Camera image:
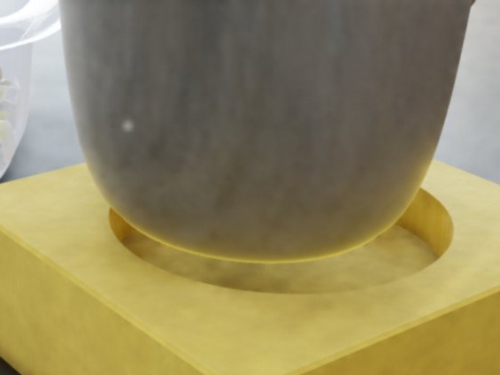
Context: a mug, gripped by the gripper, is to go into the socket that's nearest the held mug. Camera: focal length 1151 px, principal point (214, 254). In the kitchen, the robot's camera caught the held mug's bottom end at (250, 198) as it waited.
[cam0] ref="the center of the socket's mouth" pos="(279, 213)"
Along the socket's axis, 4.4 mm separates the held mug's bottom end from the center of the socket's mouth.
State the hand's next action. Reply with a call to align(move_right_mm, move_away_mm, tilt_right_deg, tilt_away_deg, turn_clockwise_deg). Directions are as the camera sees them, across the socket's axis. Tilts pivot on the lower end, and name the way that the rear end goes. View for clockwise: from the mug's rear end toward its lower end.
align(6.9, 1.5, -2, 3, 0)

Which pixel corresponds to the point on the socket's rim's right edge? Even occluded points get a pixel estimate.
(453, 220)

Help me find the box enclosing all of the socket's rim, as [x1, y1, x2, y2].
[108, 152, 453, 293]

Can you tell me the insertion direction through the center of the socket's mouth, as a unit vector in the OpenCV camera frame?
[-0.01, 0.90, 0.44]

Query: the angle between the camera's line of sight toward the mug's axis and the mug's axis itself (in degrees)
64°

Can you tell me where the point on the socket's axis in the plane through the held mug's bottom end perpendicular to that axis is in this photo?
(280, 196)

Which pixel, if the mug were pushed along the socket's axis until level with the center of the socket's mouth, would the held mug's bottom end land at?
(250, 215)
